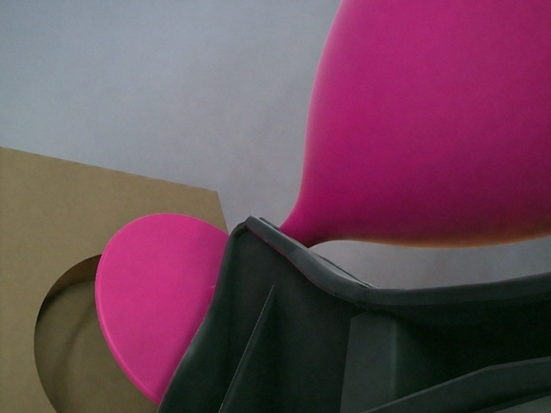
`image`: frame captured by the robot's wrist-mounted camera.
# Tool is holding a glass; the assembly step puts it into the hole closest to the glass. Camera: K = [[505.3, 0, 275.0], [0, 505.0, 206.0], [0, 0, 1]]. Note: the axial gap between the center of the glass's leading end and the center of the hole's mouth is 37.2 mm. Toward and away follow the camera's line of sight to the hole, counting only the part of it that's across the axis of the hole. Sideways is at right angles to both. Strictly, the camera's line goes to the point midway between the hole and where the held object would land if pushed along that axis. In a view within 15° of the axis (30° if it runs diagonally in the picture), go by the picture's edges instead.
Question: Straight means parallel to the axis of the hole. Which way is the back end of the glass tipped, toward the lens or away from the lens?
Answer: Away from the lens

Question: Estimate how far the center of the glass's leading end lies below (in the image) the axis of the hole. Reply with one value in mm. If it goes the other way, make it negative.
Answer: 3.7

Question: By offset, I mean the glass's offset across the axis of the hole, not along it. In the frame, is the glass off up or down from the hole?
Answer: down
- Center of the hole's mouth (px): (146, 344)
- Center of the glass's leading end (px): (203, 310)
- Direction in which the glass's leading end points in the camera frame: [-0.64, 0.57, 0.52]
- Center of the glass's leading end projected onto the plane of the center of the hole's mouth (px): (150, 353)
